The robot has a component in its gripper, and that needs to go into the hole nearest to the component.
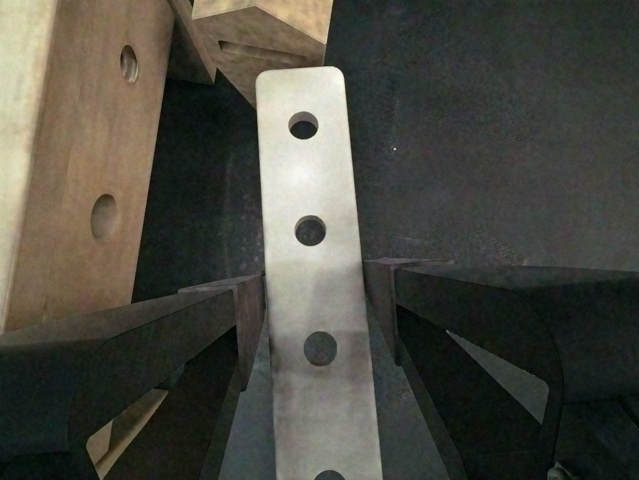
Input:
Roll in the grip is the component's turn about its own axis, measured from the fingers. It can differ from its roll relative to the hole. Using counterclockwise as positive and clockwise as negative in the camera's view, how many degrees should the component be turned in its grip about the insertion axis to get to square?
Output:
+2°
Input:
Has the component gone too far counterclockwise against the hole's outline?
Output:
Yes
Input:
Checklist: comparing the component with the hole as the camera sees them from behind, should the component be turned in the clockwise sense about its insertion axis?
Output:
Yes
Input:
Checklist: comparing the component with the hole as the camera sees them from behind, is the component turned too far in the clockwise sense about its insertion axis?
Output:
No
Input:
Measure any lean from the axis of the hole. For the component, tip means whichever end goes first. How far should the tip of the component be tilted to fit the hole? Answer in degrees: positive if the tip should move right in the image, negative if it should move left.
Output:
+11°
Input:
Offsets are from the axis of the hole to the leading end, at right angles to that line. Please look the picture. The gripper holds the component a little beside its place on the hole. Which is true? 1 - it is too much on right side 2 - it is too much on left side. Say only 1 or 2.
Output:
1
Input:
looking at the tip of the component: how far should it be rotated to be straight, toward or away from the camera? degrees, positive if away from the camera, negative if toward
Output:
-10°
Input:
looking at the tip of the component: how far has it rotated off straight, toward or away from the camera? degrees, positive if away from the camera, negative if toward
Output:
+10°
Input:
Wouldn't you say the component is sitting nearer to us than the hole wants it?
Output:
Yes
